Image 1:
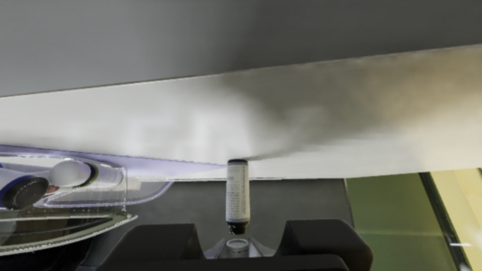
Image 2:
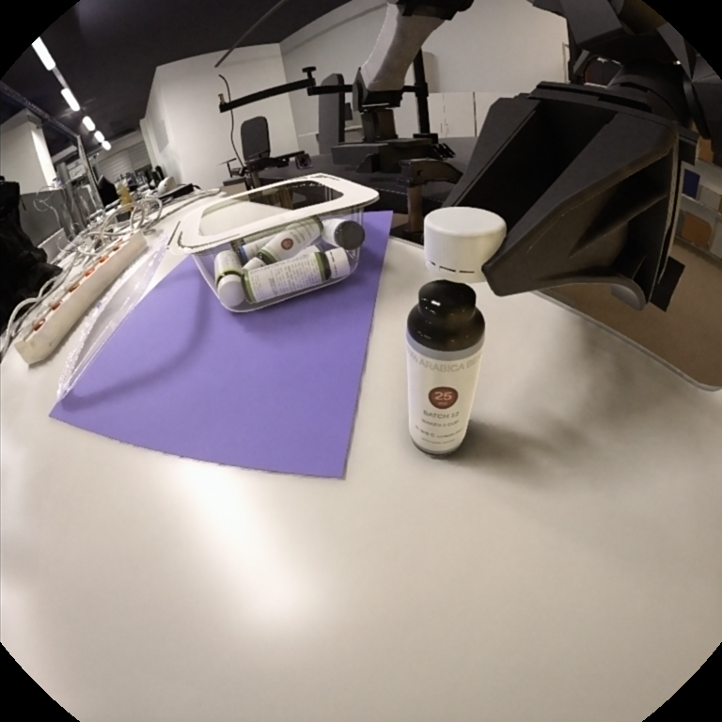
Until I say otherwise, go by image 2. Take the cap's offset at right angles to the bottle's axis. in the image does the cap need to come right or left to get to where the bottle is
left
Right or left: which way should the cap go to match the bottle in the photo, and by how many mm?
Left, 4.1 mm
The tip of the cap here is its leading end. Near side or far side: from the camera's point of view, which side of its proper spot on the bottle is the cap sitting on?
Far side
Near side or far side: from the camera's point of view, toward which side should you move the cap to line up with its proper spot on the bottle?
Near side
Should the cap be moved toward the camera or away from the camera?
toward the camera
